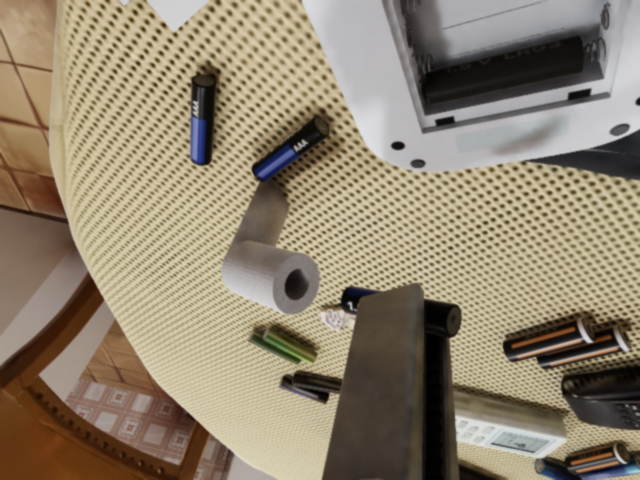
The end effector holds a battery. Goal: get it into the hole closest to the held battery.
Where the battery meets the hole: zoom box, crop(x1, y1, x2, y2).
crop(260, 230, 370, 340)
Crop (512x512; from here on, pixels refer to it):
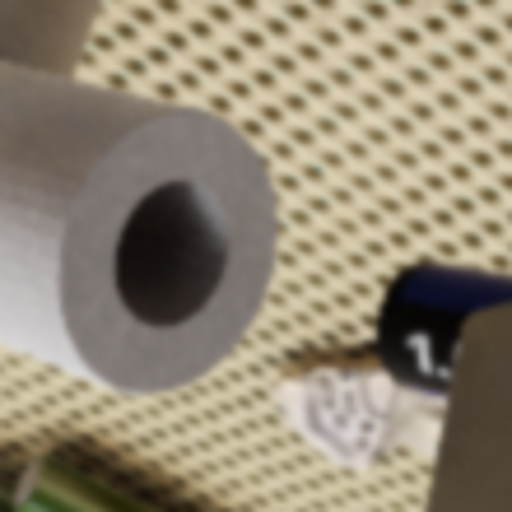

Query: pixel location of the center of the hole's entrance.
(173, 253)

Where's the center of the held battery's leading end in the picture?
(414, 323)

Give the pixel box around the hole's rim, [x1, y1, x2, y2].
[114, 180, 229, 327]

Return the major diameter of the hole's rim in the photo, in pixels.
151

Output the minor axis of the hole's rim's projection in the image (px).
110

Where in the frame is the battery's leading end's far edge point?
(455, 336)

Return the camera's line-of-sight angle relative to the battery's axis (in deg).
49.2

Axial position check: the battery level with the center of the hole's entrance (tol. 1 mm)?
no

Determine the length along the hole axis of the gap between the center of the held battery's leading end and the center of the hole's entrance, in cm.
2.04

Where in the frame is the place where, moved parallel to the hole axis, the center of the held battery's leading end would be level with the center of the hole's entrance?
(245, 269)

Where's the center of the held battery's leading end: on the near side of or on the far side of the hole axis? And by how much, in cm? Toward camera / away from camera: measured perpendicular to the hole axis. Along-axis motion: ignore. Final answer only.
0.88 cm to the far side

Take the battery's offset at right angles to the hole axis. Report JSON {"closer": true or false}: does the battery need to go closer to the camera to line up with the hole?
{"closer": true}

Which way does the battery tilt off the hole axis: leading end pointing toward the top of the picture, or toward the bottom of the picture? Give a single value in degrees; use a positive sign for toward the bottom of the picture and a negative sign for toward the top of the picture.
+4.7
